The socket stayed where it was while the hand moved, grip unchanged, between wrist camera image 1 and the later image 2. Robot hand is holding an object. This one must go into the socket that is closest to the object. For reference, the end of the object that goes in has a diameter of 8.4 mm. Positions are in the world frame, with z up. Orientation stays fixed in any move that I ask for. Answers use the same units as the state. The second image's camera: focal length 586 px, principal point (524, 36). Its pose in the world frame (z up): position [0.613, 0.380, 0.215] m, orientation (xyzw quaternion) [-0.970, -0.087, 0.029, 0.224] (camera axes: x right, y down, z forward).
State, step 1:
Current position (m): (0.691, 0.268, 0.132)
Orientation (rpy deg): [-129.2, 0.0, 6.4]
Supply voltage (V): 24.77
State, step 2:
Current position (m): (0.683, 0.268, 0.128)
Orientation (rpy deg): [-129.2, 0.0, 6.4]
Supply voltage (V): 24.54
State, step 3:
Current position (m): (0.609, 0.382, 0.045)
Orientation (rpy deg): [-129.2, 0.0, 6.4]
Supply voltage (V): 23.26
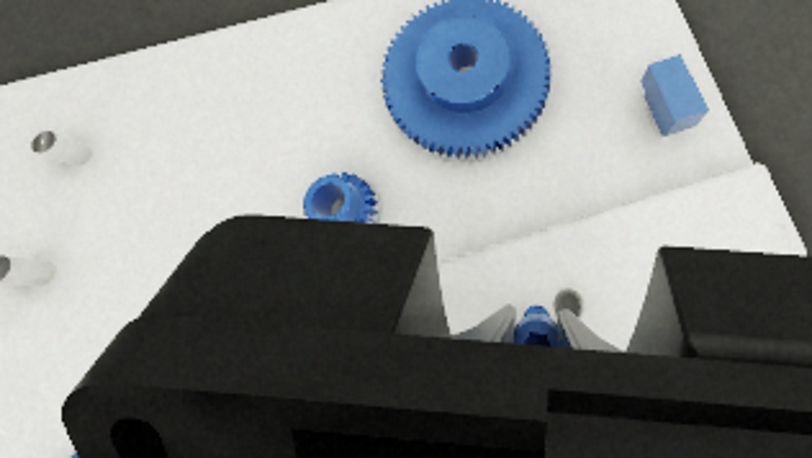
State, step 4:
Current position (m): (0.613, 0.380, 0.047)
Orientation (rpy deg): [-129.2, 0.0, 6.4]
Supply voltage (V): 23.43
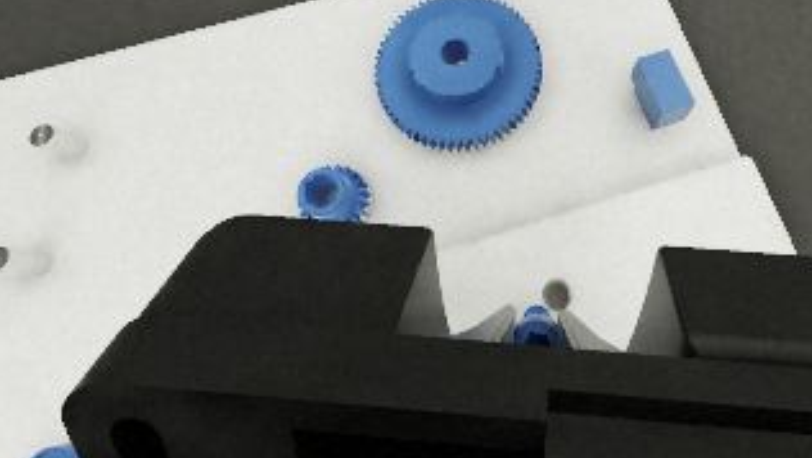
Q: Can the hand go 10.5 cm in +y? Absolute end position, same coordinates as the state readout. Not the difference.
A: (0.613, 0.485, 0.047)

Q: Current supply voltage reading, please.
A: 23.43 V

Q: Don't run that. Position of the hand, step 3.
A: (0.609, 0.382, 0.045)

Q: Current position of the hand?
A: (0.613, 0.380, 0.047)
